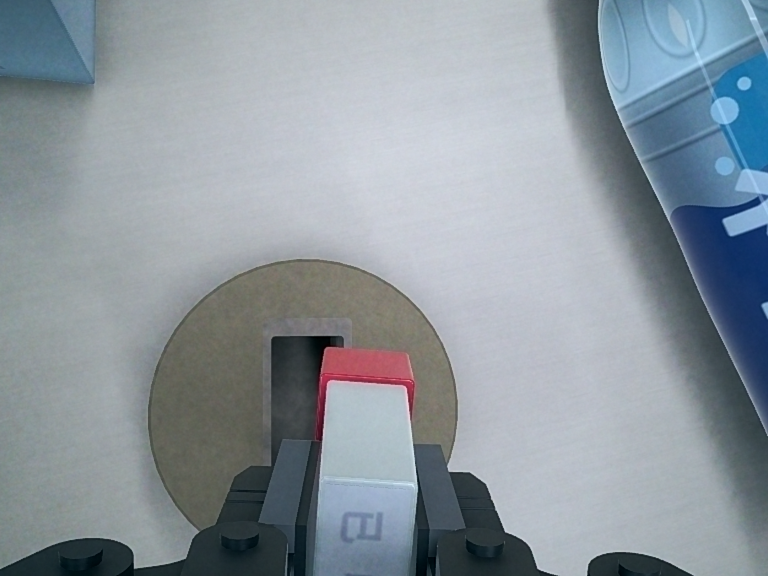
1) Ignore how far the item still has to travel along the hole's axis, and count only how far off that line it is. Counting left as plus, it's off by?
-8 mm
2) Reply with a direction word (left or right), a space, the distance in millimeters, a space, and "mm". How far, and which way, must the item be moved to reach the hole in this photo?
left 8 mm
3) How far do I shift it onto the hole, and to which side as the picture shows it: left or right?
8 mm to the left
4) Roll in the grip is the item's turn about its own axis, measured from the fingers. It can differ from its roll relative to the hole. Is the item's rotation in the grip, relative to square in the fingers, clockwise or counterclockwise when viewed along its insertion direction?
Clockwise
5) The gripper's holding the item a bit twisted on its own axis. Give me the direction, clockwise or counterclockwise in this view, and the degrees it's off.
Clockwise, 2°
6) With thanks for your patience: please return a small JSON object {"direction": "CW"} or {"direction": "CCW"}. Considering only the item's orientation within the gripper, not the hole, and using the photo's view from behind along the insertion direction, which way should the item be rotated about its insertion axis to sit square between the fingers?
{"direction": "CCW"}
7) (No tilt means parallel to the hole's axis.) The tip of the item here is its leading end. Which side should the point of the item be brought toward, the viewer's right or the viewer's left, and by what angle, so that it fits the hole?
The viewer's left, 8°
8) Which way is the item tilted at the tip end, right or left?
Right
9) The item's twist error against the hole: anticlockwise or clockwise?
The twist error is clockwise.
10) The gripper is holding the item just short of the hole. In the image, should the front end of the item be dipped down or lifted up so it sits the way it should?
down
